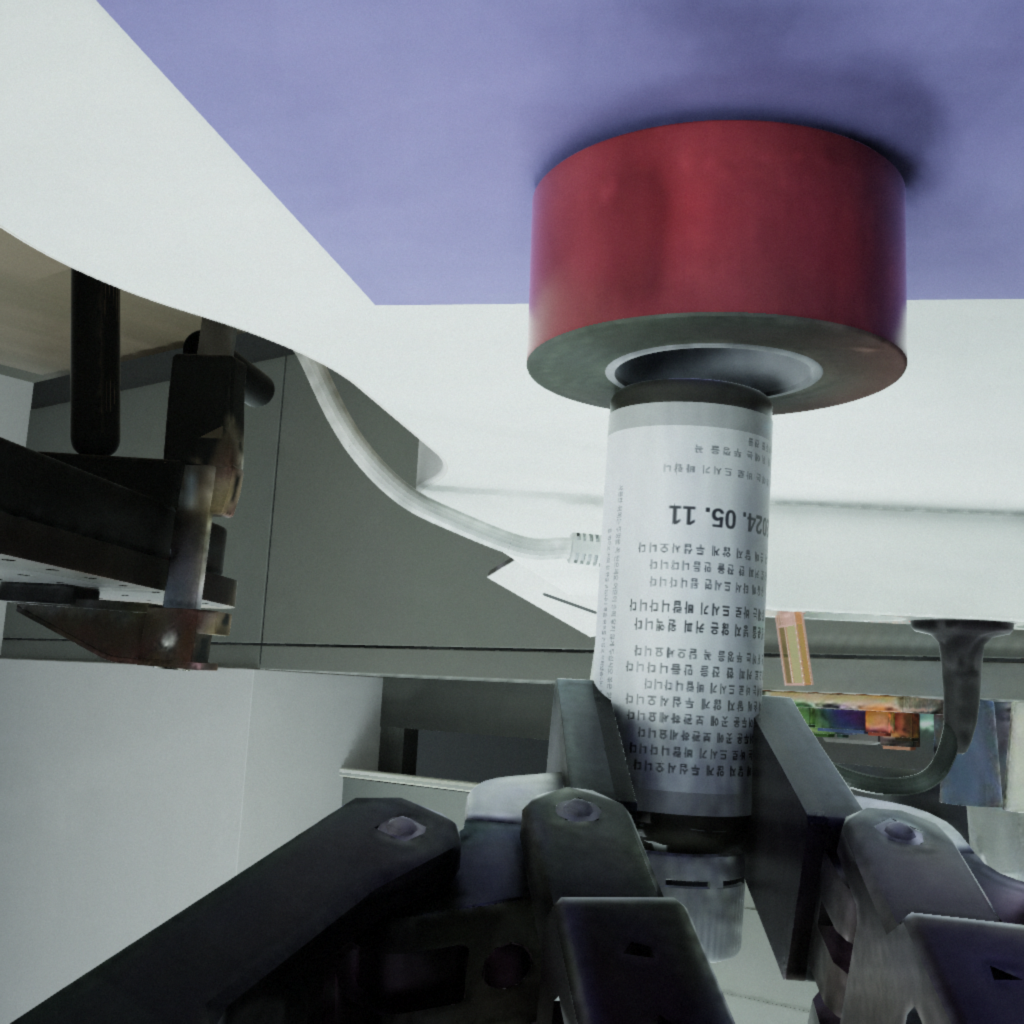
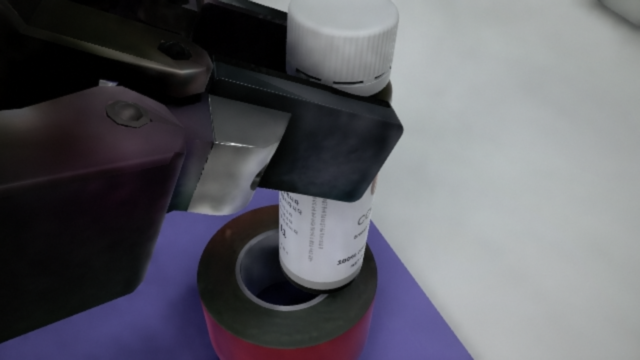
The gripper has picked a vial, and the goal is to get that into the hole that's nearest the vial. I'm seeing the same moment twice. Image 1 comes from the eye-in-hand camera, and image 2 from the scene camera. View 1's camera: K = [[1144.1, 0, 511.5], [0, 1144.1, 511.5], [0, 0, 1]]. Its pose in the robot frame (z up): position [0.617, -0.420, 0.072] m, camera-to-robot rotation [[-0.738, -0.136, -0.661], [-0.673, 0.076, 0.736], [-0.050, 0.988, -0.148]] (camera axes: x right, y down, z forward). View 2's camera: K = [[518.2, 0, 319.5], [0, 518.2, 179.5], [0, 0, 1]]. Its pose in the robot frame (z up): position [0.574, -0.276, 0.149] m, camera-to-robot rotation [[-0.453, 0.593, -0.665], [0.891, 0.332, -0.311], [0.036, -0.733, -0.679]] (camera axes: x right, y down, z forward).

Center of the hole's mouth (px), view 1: (712, 375)
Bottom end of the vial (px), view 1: (691, 395)
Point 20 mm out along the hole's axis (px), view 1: (708, 517)
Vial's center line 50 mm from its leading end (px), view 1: (673, 739)
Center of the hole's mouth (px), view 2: (287, 265)
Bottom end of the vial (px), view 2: (320, 262)
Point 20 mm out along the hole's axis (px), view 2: (287, 218)
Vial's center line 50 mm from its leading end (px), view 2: (333, 125)
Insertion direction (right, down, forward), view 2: [-0.04, 0.73, 0.68]
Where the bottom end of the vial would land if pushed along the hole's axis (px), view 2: (320, 263)
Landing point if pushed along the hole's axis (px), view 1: (691, 392)

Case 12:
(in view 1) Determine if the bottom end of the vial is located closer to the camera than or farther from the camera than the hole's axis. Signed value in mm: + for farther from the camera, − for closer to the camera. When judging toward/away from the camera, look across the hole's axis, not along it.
+9

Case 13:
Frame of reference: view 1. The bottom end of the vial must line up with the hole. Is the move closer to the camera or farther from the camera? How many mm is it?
Closer, 9 mm

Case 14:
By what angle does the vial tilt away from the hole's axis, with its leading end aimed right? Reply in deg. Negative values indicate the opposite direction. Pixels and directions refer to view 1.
+1.3

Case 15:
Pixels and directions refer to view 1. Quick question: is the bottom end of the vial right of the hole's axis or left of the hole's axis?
Left

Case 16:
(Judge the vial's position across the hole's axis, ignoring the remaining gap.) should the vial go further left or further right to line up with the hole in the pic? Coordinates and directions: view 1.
further right
